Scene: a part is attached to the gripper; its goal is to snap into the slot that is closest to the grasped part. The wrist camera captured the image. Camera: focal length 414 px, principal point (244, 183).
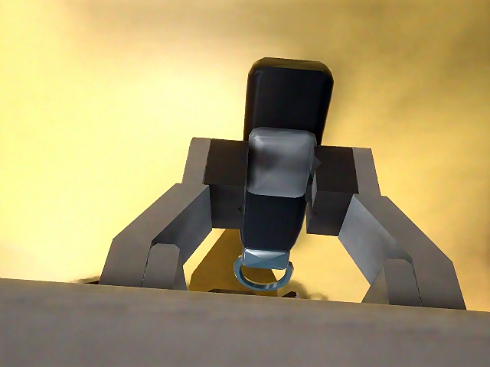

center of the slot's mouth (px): (232, 298)
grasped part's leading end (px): (260, 289)
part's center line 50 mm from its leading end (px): (274, 191)
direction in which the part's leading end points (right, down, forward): [-0.05, 0.74, 0.67]
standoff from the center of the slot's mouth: 13 mm
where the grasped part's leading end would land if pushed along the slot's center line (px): (258, 307)
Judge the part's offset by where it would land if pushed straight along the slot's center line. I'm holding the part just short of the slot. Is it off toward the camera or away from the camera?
It's off toward the camera.
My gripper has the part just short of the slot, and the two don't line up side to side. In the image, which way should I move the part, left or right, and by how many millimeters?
Left, 10 mm
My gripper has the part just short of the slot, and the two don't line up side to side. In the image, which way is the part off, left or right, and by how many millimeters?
Right, 10 mm
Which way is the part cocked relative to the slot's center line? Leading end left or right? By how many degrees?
0 degrees
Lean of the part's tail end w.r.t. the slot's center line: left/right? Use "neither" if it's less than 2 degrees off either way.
neither
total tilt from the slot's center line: 1 degree
